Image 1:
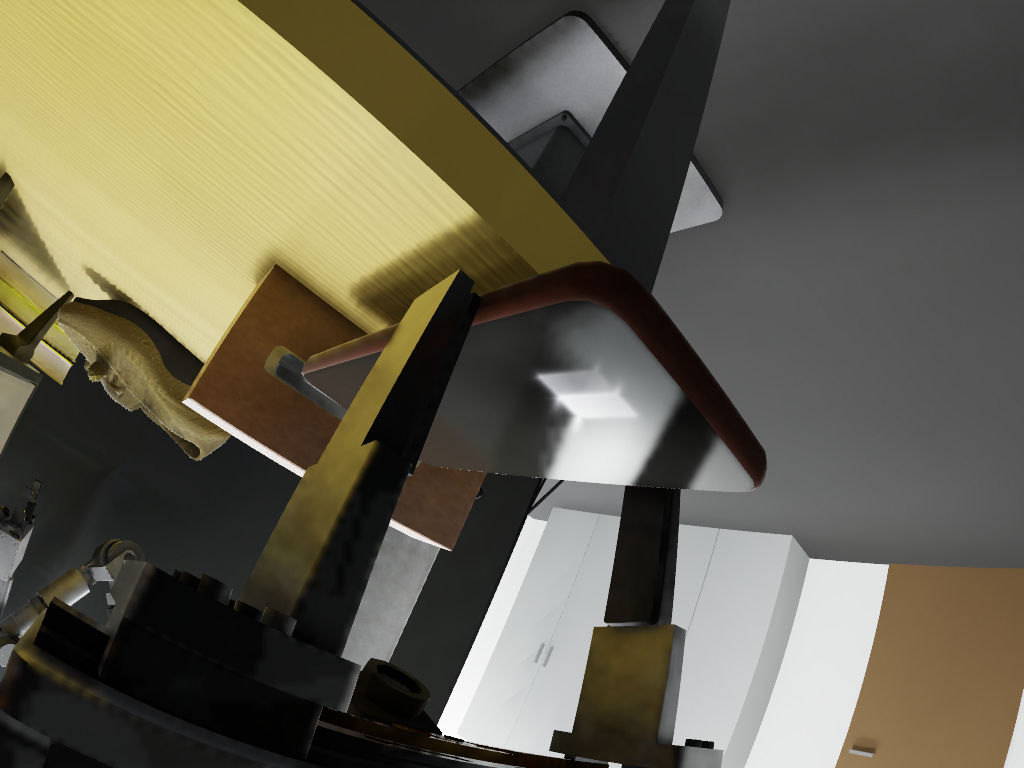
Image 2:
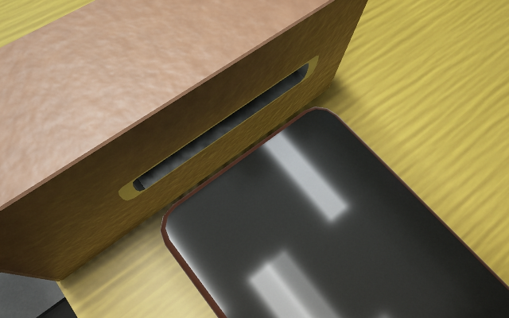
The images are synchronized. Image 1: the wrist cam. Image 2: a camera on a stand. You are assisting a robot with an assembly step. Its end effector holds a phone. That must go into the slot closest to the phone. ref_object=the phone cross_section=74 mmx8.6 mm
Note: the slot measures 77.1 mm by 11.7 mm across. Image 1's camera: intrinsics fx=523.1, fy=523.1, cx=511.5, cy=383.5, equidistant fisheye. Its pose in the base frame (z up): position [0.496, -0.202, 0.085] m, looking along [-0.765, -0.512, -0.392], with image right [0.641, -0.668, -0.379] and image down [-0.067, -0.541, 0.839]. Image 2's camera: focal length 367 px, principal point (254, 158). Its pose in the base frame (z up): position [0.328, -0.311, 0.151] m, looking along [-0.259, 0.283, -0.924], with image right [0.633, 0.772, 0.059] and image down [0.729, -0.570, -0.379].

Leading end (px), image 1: (369, 415)
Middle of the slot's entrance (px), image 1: (350, 410)
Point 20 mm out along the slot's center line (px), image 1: (368, 408)
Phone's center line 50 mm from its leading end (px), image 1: (428, 412)
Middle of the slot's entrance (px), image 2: (228, 124)
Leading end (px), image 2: (241, 157)
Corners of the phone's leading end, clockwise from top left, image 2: (158, 212), (313, 101), (308, 113), (162, 218)
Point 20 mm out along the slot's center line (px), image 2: (264, 165)
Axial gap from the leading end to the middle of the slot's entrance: 12.9 mm
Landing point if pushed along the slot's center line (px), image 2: (218, 130)
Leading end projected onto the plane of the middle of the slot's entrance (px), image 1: (357, 415)
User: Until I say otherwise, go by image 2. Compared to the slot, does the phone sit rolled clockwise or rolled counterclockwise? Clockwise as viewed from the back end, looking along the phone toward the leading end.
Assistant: Clockwise
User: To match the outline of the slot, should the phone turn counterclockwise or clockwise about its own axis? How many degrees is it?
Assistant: Counterclockwise, 2°
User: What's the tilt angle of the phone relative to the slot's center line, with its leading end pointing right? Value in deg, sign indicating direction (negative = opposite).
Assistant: 0
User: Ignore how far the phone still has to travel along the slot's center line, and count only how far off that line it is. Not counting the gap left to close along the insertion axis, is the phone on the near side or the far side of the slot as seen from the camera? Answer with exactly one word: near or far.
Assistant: near
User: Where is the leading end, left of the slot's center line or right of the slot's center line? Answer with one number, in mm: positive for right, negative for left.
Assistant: -3.9
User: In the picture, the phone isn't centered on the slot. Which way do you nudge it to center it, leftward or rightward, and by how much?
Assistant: Rightward, 3.9 mm
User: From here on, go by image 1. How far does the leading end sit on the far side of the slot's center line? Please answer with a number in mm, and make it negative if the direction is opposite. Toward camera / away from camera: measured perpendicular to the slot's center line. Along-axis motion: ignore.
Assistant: 3.3
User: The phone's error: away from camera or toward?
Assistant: Away from the camera.
